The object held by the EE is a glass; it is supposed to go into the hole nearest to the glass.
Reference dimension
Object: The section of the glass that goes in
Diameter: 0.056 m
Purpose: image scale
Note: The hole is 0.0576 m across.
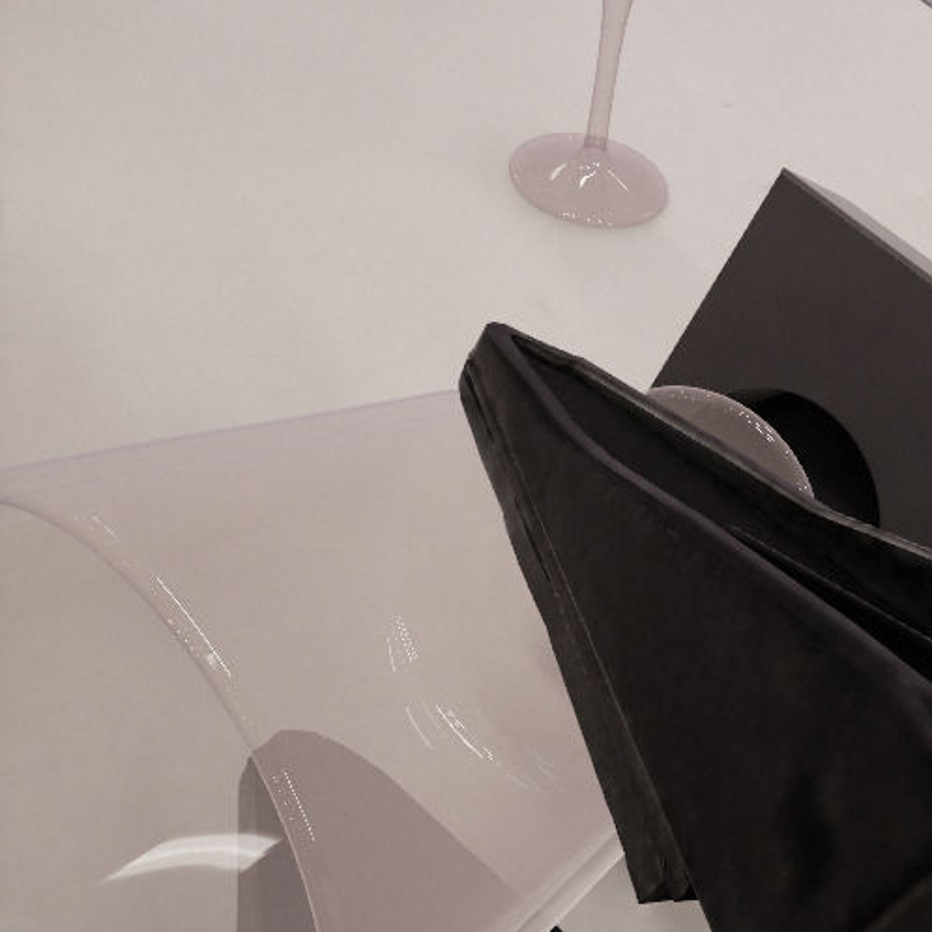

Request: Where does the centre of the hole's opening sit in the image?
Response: (757, 520)

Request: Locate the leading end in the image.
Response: (690, 528)

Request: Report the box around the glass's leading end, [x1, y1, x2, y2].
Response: [573, 385, 824, 663]

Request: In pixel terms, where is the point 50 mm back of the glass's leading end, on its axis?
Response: (527, 614)

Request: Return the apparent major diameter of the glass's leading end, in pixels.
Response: 287 px

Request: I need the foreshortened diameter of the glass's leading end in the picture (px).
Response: 241 px

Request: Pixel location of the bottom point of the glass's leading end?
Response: (720, 663)

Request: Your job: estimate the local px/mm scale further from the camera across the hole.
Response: 3.9

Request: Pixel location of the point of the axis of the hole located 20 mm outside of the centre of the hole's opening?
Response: (705, 527)

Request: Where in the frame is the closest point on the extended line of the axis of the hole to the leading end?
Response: (688, 529)

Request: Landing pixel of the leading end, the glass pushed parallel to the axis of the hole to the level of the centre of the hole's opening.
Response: (758, 520)

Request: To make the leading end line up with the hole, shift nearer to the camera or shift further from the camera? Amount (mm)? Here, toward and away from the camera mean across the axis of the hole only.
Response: Further, 0.4 mm

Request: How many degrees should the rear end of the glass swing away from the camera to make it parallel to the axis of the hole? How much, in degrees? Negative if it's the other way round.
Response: 5

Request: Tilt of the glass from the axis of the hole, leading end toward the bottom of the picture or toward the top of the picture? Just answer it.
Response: Up

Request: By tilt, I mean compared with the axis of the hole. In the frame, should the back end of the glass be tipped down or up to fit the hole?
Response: up
